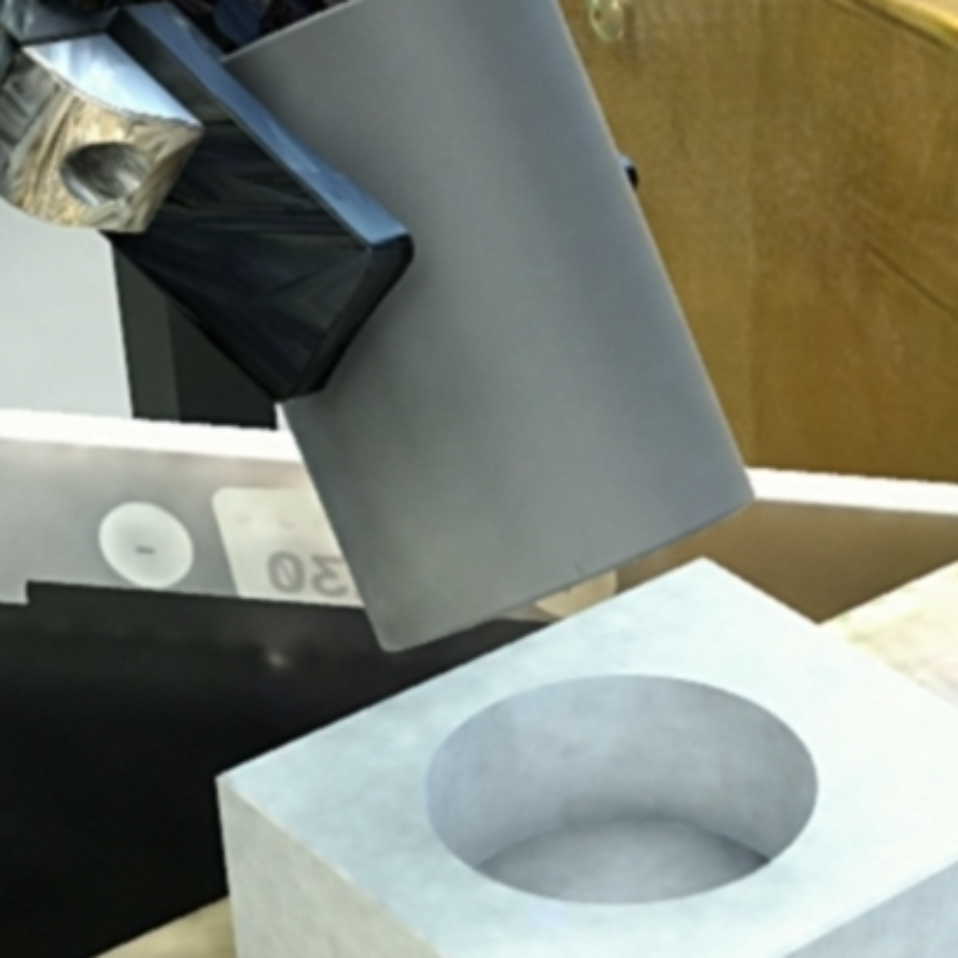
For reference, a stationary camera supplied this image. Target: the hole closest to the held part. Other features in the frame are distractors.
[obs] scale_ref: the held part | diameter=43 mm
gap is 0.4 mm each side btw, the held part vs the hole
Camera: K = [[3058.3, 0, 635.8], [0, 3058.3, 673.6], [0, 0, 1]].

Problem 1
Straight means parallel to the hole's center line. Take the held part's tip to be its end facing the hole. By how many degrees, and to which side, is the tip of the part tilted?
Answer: 20.4° to the right
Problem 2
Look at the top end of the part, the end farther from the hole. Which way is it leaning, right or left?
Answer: Left
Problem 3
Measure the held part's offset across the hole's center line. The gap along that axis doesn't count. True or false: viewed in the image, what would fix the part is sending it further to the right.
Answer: True
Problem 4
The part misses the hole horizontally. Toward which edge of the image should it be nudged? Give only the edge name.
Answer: right
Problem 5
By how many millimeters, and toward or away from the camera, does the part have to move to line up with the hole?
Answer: 1.8 mm toward the camera.
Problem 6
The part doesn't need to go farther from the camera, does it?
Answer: No, it doesn't.
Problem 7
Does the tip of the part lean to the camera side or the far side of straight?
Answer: It leans to the camera side, by 27.8°.
